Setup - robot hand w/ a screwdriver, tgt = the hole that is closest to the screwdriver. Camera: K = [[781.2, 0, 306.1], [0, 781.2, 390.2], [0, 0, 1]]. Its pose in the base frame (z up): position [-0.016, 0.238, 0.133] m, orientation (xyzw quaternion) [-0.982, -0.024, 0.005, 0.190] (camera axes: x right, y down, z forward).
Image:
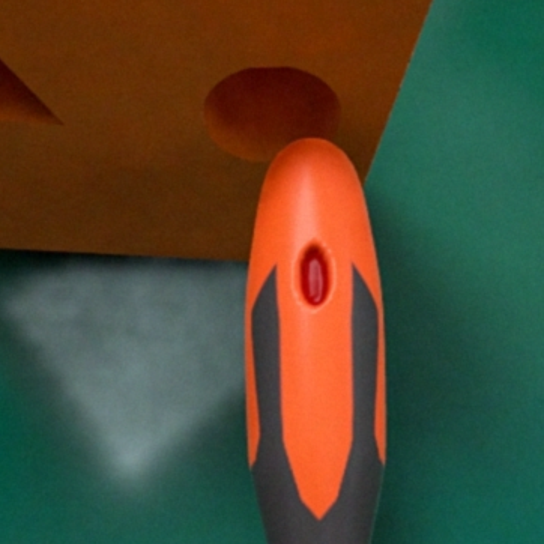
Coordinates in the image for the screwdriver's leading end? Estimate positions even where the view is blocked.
(310, 144)
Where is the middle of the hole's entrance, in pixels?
(272, 118)
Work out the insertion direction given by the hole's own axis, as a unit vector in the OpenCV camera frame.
[-0.04, -0.93, 0.37]
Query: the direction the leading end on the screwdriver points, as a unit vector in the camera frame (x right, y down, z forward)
[-0.02, -0.97, 0.23]
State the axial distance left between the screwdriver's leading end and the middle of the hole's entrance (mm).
9.7
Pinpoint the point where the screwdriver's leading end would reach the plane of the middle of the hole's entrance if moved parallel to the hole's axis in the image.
(308, 103)
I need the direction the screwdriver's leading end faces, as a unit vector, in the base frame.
[-0.07, 0.99, 0.15]
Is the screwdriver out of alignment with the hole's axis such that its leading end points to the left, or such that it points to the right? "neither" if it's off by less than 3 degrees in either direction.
neither
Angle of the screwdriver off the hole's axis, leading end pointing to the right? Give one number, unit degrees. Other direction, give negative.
+1
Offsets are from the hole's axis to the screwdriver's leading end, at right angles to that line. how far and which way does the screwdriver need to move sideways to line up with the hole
7.2 mm left
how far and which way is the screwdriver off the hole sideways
7.2 mm right
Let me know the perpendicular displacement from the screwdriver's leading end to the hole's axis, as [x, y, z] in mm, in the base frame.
[-7.1, -0.6, -3.6]
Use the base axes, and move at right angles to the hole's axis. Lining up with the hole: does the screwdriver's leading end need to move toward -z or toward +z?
-z
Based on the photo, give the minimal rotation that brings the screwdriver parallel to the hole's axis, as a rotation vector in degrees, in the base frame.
[-9, -1, 1]
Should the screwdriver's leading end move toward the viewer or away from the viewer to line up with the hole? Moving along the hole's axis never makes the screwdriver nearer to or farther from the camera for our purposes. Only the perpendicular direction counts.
Away
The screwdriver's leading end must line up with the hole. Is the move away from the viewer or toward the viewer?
Away
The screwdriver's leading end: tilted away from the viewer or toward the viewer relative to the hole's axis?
Toward
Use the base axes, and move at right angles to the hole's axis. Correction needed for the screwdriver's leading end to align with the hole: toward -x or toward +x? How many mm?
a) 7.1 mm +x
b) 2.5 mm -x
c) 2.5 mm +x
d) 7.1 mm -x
d
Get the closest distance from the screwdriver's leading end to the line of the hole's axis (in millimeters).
8.0
